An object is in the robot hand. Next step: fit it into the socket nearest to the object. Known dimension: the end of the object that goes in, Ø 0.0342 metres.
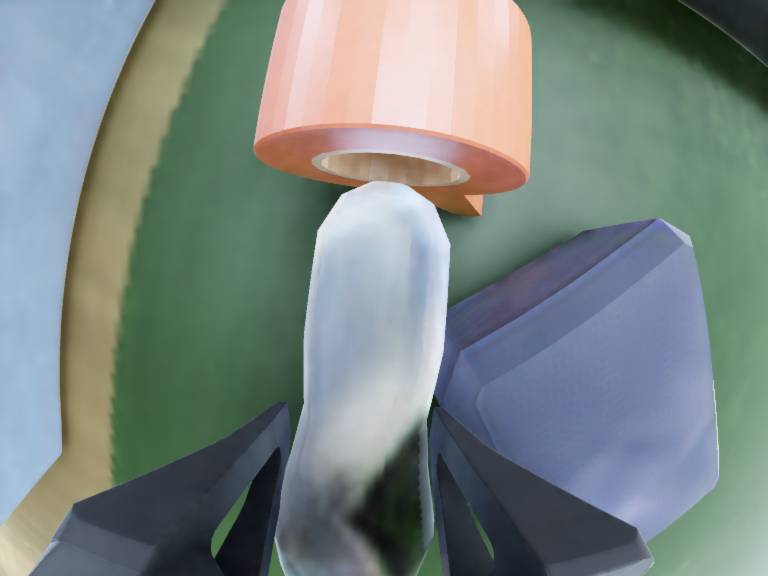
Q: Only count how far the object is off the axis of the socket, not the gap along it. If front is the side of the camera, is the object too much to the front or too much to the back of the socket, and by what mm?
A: Too much to the back, 2.2 mm.
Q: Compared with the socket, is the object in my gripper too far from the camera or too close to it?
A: It's too far from the camera.
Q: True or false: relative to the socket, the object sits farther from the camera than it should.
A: True
